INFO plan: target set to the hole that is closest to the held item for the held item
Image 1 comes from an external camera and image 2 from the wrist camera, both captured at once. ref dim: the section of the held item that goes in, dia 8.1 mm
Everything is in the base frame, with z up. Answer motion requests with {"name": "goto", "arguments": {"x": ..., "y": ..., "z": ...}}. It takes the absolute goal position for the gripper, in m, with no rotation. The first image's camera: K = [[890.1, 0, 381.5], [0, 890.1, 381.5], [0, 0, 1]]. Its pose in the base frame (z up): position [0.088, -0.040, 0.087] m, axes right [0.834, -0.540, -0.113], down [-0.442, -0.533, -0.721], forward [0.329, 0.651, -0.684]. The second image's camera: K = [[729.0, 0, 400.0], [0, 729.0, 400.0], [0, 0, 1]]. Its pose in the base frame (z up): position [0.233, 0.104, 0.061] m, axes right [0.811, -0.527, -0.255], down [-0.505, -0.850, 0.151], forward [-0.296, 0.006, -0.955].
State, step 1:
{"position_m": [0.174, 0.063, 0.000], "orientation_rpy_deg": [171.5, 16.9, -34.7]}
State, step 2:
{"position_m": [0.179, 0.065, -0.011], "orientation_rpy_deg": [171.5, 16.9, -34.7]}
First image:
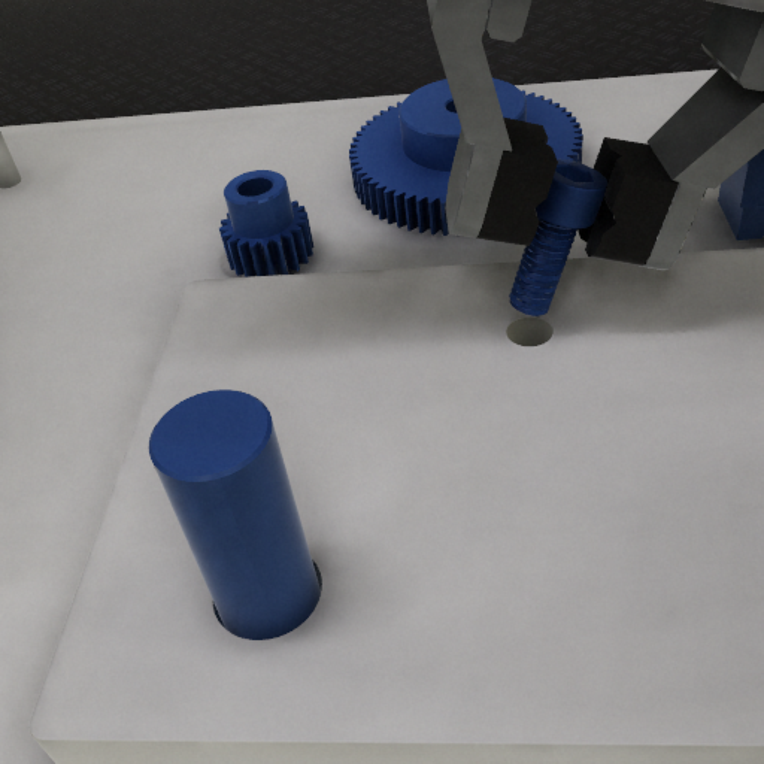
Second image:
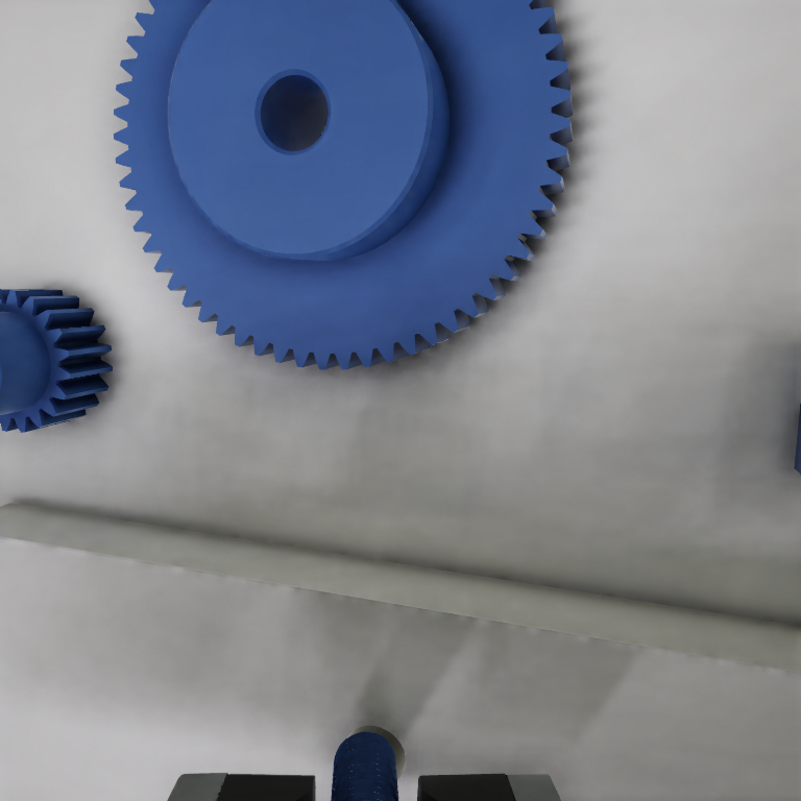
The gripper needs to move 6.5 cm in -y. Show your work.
Now at [0.179, 0.065, -0.011]
Move by [0.000, -0.065, 0.000]
x: 0.179 + 0.000 = 0.179
y: 0.065 - 0.065 = 0.000
z: -0.011 + 0.000 = -0.011
=> {"name": "goto", "arguments": {"x": 0.179, "y": 0.000, "z": -0.011}}
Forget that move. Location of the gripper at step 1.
[0.174, 0.063, 0.000]
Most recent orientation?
[171.5, 16.9, -34.7]
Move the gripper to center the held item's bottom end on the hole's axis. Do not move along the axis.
{"name": "goto", "arguments": {"x": 0.178, "y": 0.063, "z": -0.011}}
